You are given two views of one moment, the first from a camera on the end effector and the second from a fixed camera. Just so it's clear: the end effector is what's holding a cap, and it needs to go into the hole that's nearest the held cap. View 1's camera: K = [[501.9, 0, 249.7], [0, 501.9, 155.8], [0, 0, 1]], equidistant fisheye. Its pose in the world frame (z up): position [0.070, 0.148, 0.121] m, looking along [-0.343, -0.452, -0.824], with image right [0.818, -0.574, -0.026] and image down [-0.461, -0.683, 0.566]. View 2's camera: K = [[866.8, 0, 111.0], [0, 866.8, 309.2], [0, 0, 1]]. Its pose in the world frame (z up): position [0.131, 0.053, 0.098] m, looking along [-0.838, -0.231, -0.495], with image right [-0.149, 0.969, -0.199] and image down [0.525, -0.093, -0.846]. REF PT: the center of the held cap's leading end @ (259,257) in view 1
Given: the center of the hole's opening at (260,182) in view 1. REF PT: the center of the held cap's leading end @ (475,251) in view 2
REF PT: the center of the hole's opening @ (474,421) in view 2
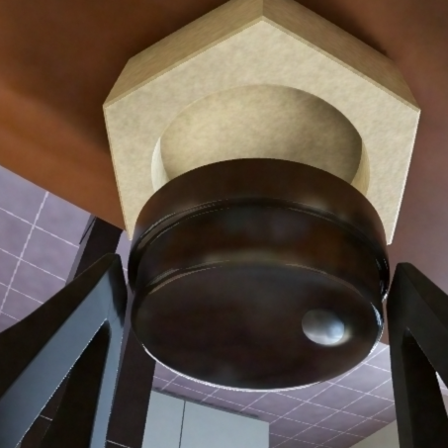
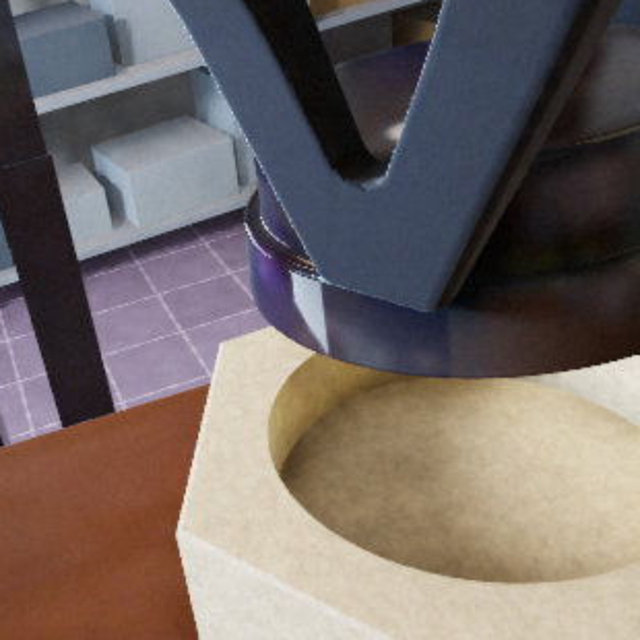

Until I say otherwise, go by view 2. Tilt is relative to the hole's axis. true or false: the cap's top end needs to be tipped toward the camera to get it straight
true
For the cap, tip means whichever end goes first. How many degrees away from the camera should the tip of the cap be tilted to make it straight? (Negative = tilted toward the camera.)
2°
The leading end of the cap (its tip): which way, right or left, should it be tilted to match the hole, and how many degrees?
Left, 3°
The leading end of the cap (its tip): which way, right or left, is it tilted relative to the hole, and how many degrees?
Right, 3°
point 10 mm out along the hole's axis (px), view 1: (260,205)
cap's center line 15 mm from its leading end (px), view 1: (257,308)
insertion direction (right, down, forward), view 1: [0.03, -0.57, 0.82]
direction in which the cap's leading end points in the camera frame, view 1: [0.04, -0.61, 0.79]
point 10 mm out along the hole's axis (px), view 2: (475,368)
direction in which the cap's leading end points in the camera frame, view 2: [0.23, 0.86, 0.45]
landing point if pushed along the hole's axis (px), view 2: (473,420)
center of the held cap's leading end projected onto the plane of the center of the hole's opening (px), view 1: (260,183)
